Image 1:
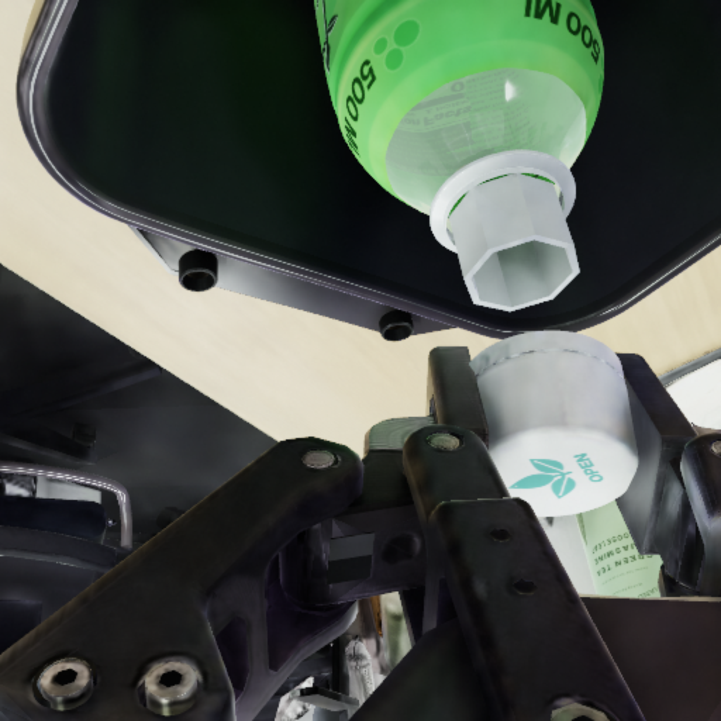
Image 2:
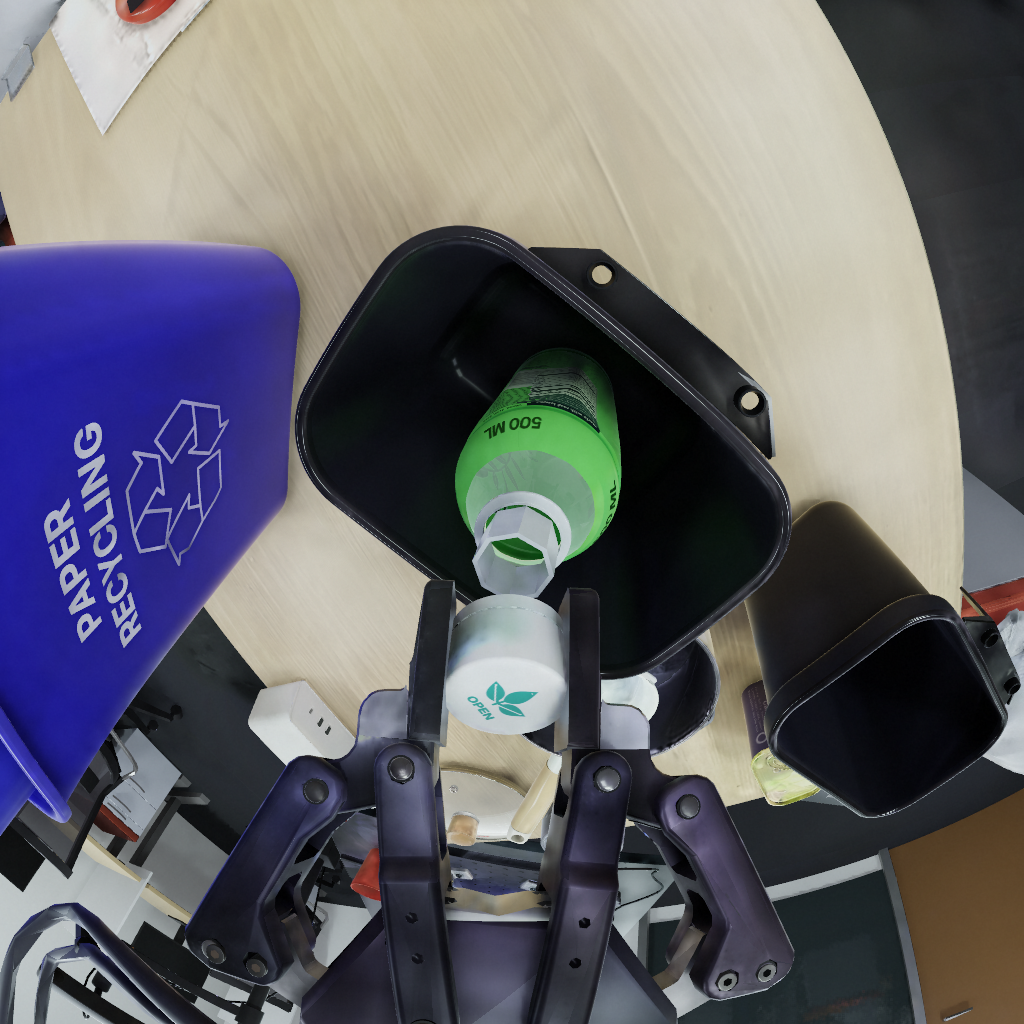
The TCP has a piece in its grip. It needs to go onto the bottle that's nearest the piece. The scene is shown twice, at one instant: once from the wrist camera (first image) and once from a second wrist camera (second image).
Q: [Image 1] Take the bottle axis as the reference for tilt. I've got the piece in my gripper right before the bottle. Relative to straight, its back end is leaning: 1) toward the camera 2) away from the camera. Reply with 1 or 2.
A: 1
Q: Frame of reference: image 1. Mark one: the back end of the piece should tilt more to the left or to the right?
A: right
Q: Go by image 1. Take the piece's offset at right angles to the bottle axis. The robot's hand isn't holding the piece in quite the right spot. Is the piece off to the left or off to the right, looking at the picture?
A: It's off to the left.
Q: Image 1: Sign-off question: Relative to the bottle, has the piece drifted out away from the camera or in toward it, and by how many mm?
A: In toward the camera, 3.6 mm
